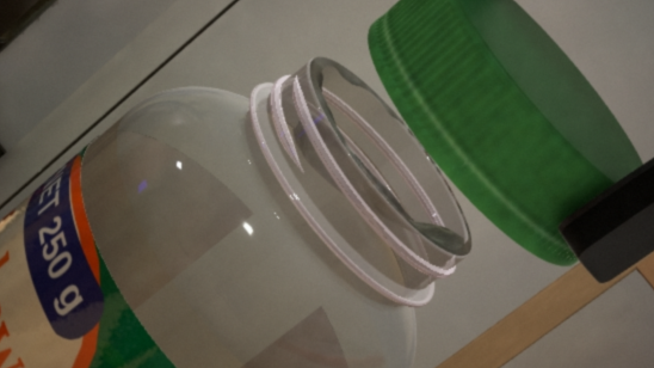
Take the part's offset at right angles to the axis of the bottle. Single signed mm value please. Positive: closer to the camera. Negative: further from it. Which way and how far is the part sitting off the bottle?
3.7
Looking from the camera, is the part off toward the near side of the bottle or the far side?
Near side
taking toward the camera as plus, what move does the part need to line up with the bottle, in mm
-3.7 mm
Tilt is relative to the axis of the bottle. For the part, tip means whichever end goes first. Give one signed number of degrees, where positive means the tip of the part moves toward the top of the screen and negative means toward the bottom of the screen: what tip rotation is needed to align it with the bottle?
2
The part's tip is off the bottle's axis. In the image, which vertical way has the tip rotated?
Down
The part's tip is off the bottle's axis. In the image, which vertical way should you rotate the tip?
Up
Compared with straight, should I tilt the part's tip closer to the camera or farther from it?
Closer to the camera.
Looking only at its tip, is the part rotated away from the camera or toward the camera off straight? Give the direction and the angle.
Away from the camera, 3°
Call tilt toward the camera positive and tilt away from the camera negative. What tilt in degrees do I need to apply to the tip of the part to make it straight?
+3°
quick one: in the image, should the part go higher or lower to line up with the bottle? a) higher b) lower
a
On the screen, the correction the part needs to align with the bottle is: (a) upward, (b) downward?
(a) upward
